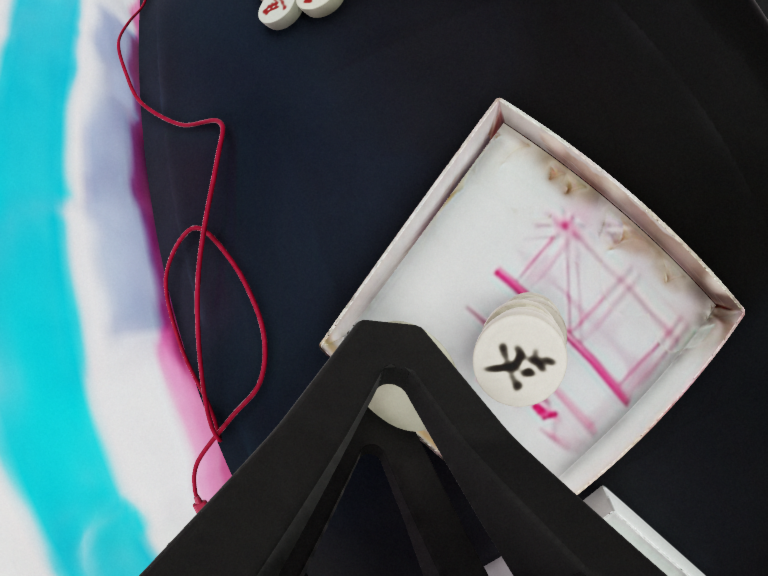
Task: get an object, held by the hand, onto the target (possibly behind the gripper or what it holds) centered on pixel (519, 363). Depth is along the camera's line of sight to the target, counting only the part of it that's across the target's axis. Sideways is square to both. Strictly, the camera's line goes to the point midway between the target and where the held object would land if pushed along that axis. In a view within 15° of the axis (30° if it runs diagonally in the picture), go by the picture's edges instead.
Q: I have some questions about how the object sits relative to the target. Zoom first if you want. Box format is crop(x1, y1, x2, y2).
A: crop(250, 180, 640, 570)
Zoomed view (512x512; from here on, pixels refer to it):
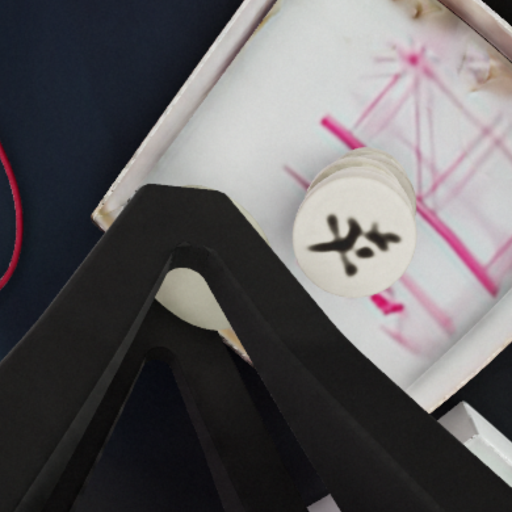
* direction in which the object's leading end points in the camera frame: [0.60, -0.42, 0.68]
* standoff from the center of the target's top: 13.2 mm
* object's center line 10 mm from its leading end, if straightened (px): (197, 260)

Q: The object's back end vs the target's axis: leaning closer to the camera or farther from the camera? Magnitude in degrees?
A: 26° farther
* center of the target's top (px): (354, 240)
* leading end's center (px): (215, 243)

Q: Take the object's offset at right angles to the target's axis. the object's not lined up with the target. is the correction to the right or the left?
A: to the right

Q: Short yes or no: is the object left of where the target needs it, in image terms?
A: Yes

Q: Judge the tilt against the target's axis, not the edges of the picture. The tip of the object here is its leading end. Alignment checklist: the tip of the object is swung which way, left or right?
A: right

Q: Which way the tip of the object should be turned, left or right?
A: It should be turned to the left.
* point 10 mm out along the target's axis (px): (352, 255)
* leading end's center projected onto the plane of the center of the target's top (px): (233, 225)
